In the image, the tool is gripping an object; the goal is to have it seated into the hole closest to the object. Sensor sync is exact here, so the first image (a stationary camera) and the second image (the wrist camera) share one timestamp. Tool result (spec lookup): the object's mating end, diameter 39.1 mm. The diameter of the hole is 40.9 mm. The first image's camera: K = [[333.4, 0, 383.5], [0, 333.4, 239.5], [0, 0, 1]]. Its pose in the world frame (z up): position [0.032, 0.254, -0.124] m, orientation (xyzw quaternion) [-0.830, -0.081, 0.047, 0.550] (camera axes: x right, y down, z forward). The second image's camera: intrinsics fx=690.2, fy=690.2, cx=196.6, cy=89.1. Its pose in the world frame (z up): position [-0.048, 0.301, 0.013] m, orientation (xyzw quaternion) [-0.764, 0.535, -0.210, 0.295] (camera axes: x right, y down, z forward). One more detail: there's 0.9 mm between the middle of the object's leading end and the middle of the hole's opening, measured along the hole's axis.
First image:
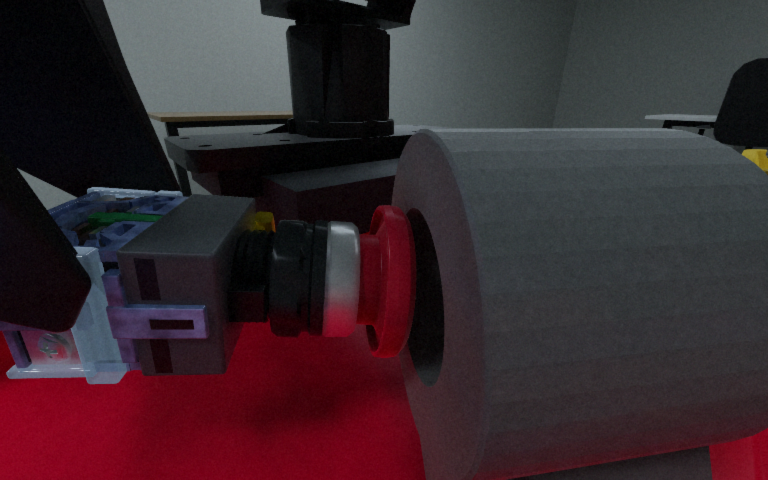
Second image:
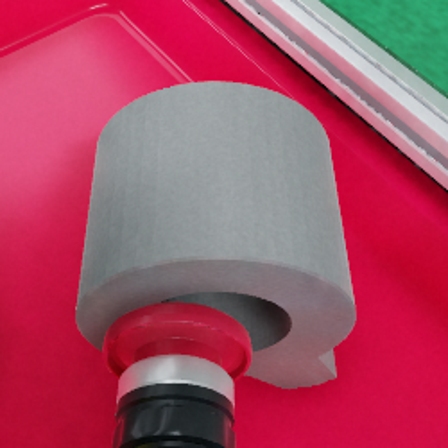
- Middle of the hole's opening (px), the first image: x=416, y=293
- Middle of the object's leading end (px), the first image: x=403, y=280
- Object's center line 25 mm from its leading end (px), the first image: x=307, y=277
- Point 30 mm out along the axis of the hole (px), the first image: x=286, y=303
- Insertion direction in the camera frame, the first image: [0.99, -0.05, 0.15]
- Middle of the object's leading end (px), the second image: x=178, y=332
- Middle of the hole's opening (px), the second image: x=215, y=326
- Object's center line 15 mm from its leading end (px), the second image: x=176, y=387
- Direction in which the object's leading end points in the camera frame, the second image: [0.01, -0.66, 0.75]
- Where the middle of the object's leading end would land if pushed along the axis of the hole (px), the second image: x=178, y=329
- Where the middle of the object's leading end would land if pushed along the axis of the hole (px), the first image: x=406, y=279
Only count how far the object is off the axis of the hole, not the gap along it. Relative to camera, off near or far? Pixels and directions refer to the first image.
Far
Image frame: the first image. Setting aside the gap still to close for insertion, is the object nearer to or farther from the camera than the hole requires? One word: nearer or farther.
farther
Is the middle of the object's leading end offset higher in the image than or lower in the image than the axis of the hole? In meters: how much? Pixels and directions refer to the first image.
Higher, 0.0037 m
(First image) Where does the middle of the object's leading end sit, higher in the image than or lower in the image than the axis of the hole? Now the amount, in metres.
Higher, 0.0037 m
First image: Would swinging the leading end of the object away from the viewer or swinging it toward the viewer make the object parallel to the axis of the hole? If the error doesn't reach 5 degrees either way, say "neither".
neither
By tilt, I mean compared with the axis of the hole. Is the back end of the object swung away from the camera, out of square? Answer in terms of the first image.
No
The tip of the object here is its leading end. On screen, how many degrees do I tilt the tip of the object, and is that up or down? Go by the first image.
5.5°, up
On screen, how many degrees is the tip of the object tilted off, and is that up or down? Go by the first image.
5.5°, down
